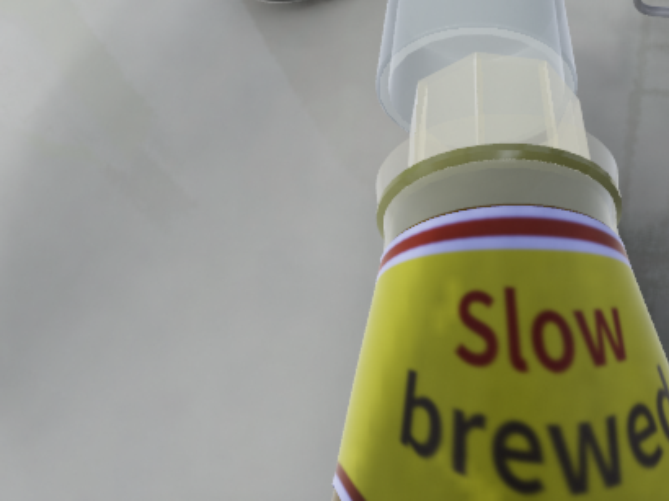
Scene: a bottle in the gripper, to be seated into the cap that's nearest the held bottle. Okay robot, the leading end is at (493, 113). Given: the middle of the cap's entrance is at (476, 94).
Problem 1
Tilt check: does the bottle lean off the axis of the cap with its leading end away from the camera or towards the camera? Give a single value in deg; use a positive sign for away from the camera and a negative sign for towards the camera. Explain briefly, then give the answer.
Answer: If it were straight, the bottle would be seen about 54° from end-on
It's seen about 48° from end-on
Its tail end leans 54 - 48 = 6° towards the camera, so its leading end points away from the camera
Answer: 6

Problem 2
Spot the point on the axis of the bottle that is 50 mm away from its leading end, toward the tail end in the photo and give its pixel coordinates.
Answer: (516, 446)

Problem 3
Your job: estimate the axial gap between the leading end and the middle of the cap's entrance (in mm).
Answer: 3.6 mm

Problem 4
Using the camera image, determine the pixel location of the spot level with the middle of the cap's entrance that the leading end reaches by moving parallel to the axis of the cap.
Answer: (493, 94)
